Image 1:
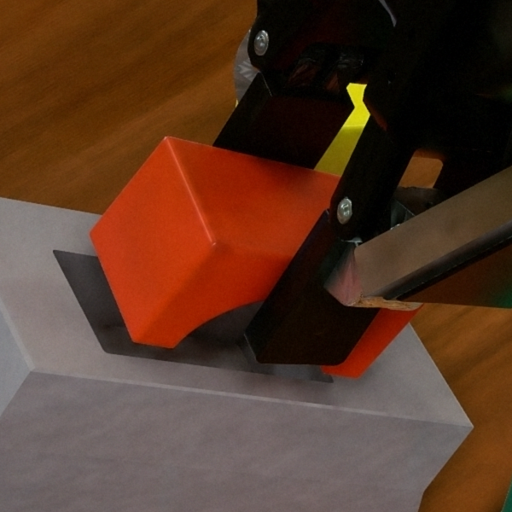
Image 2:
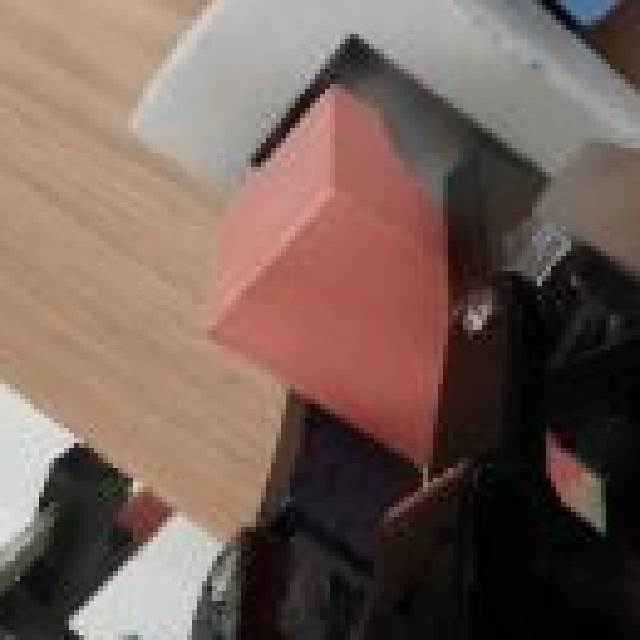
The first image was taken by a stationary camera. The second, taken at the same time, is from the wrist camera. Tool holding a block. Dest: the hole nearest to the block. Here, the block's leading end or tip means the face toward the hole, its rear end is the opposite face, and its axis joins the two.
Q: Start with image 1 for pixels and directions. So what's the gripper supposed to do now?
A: Swing the block's rear end 5 degrees to the left and 3 degrees away from the viewer, pivoting on its leading end. Shift the block 4 mm to the left and 4 mm away from the viewer. Then guide it straight in.
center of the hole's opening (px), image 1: (196, 317)
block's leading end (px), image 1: (224, 308)
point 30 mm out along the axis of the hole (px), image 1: (270, 211)
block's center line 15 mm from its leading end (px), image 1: (265, 260)
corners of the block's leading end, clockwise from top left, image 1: (85, 232), (309, 276), (358, 381), (130, 344)
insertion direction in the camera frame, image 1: [-0.53, 0.72, 0.45]
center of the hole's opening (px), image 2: (431, 189)
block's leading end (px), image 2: (417, 236)
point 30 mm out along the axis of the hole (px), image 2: (462, 294)
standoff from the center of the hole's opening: 8 mm
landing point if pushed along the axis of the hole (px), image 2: (411, 211)
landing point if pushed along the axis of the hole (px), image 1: (205, 336)

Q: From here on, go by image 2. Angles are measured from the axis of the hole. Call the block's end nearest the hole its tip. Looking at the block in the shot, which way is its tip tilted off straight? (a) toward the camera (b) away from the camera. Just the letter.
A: a

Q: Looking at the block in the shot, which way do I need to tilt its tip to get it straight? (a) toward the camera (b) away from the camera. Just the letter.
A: b
